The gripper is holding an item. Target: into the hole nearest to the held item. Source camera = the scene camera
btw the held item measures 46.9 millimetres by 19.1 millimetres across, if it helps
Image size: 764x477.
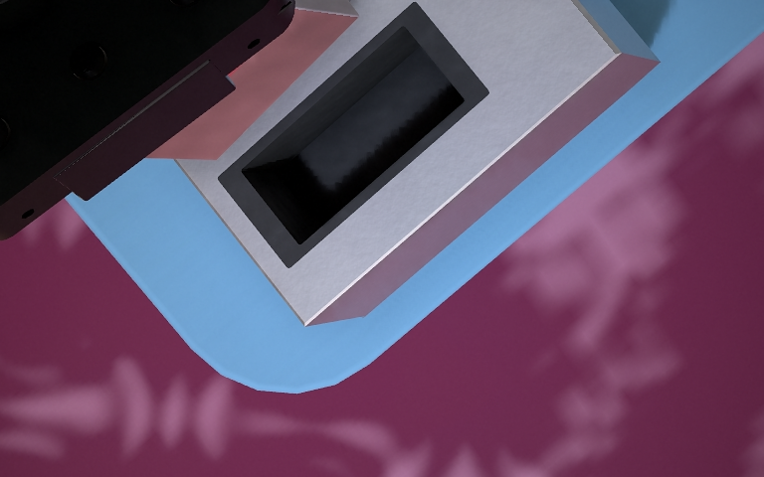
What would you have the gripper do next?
Tilt the item's tail end 12° towards the camera, pivoting on its leading end. Move the item 15 mm down in the image and 15 mm towards the camera. Then push it straight in.

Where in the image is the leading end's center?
(262, 56)

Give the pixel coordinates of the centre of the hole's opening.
(351, 136)

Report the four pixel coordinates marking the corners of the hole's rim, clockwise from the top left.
(240, 170), (403, 24), (465, 100), (299, 245)

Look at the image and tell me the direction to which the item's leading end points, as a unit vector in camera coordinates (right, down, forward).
[0.48, -0.01, 0.88]

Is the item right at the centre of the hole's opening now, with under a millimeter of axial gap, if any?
no
